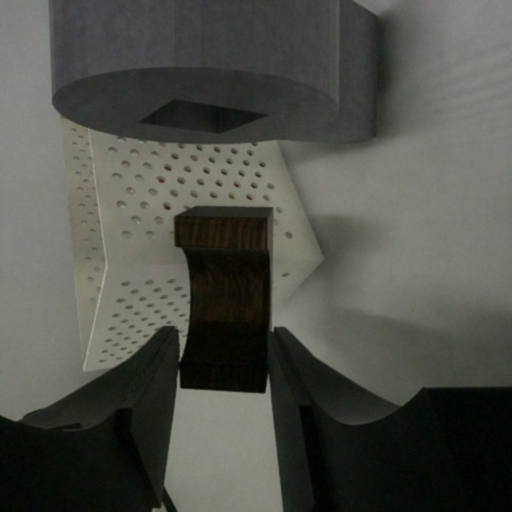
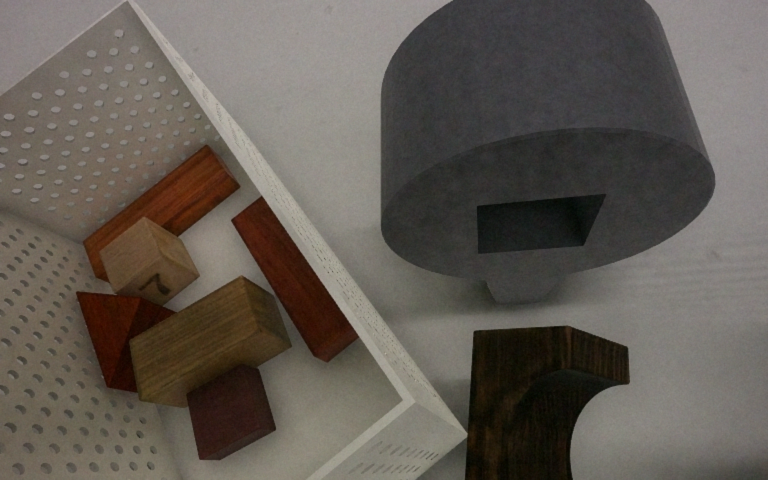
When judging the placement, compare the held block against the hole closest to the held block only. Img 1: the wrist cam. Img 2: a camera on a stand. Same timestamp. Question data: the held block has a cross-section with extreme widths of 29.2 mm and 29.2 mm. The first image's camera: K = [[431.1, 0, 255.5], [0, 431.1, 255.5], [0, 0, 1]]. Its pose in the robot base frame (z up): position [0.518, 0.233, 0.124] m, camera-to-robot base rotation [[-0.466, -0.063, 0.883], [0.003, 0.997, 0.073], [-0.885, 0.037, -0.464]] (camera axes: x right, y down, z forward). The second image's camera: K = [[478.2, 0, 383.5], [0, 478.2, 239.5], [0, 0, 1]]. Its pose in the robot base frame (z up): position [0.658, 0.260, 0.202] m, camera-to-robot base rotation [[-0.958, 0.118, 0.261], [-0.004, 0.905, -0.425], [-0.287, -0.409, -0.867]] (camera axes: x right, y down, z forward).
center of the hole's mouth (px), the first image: (201, 119)
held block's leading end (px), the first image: (227, 210)
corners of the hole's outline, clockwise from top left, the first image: (136, 122), (174, 98), (270, 114), (220, 133)
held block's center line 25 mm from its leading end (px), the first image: (228, 282)
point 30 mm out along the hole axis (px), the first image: (202, 212)
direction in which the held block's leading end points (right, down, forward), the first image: [0.01, -0.97, -0.23]
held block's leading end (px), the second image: (549, 337)
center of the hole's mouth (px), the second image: (534, 227)
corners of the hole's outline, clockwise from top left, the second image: (476, 205), (607, 193), (583, 245), (478, 254)
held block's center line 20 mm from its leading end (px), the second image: (548, 415)
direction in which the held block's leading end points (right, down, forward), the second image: [0.12, -0.94, 0.33]
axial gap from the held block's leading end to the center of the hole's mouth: 29 mm
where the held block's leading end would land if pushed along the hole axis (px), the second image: (534, 240)
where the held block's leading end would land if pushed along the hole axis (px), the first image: (226, 122)
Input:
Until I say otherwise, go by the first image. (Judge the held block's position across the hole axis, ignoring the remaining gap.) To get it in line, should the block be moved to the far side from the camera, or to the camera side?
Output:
To the camera side, 4 mm.
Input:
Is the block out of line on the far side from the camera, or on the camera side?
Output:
On the far side from the camera, 4 mm.
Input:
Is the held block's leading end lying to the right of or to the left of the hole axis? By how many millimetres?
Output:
right, 8 mm
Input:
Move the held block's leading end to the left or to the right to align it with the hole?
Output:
left
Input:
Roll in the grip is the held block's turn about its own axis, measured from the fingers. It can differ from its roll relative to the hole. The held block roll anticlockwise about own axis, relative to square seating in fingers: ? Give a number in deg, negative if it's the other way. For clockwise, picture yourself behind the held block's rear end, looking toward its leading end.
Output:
9
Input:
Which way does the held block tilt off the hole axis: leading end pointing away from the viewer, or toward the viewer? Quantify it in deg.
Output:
toward, 9°
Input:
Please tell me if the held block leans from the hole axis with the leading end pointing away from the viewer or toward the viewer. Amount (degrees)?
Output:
toward, 9°
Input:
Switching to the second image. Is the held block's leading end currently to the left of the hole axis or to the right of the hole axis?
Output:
left
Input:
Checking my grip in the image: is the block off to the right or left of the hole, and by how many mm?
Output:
Left, 1 mm
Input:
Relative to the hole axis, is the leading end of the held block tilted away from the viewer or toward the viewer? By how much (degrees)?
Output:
toward, 3°
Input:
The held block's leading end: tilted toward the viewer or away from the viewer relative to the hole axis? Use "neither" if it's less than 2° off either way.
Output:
toward
